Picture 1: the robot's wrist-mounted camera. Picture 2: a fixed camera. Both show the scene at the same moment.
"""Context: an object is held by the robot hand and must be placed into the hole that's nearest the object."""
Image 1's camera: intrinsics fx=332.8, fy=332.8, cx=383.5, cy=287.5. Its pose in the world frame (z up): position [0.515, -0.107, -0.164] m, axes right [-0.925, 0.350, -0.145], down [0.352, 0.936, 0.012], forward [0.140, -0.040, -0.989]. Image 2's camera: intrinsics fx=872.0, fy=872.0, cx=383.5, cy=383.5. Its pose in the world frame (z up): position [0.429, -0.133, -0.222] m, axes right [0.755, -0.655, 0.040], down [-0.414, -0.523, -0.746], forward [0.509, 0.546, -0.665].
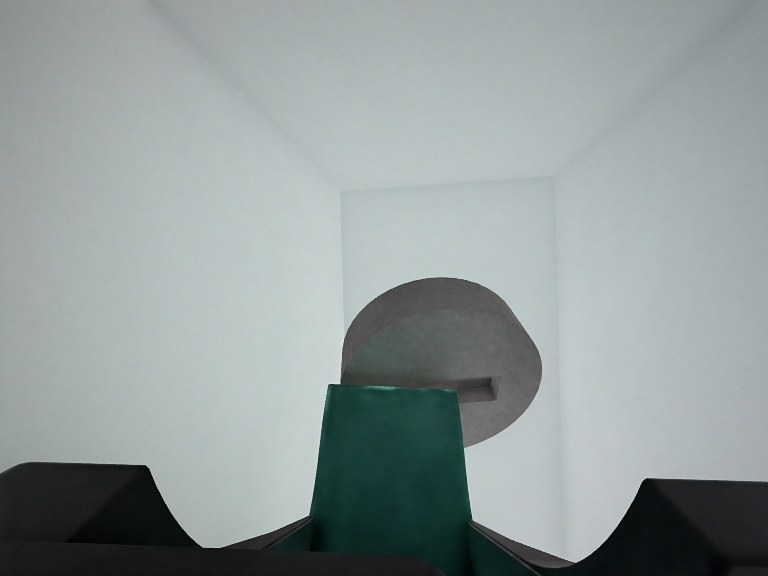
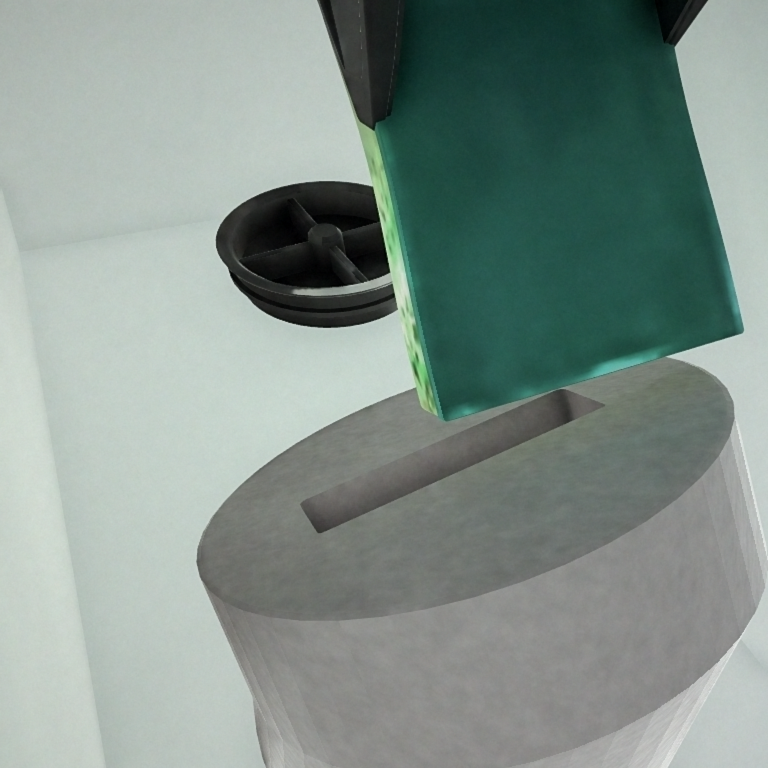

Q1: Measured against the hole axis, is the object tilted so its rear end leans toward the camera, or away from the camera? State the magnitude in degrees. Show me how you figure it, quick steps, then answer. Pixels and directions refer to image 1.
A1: If it were straight, the object would be seen about 49° from end-on
It's seen about 56° from end-on
Its rear end leans 56 - 49 = 7° away from the camera, so its leading end points toward the camera
Answer: away, 7°

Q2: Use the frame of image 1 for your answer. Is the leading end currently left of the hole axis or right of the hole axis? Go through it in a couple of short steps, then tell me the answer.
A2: Leading end at x=391, y=396, hole at x=441, y=393
Gap along the axis ≈ 9.6 mm
Pushed straight in, it lands at x=390, y=383
Its miss has a component of 48.5 px left
Scale that way ≈ 1.71 px/mm
Offset = 48.5 / 1.71 = 28.4 mm
Answer: left

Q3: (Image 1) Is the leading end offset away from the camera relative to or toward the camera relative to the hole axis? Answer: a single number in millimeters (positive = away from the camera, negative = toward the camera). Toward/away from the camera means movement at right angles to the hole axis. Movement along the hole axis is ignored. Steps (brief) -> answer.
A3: Image 1: leading end at x=391, y=396, hole at x=441, y=393
Image 2: leading end at x=580, y=374, hole at x=450, y=454
Let g be the gap along the axis, d the offset away from image 1's camera, and s the offset to the right in image 1
s ≈ -28.4 mm
In image 1 it looks -4.2 mm out along the axis: 0.76 g + 0.64 d + 0.06 s = -4.2
In image 2 it looks 7.8 mm out along the axis: 0.93 g + 0.34 d - 0.14 s = 7.8
Solving: g = 9.8 mm, d = -15.5 mm
Answer: -15.5

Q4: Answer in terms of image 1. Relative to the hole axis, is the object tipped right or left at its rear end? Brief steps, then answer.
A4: Leading end at x=391, y=396
50 mm back along its center line: x=390, y=497
If it were straight, that would be at x=401, y=490
The difference has a component of 13.5 px left
At about 2.33 px/mm, that's 13.5 / 2.33 = 5.8 mm
Its rear end leans asin(5.8 / 50) = 7° that way, so its leading end points right
Answer: left

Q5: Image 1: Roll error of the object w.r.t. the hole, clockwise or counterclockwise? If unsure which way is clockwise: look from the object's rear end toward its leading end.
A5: clockwise

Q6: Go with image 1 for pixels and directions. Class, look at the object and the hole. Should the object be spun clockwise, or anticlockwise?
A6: anticlockwise
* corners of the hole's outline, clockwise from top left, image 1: x=382, y=385, x=501, y=375, x=496, y=400, x=383, y=409
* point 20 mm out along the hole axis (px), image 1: x=449, y=421
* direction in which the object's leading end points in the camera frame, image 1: [0.03, -0.61, 0.79]
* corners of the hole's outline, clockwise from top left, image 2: x=298, y=502, x=561, y=387, x=607, y=405, x=318, y=534
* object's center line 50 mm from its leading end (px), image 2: x=526, y=144
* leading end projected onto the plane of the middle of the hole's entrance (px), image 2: x=591, y=413
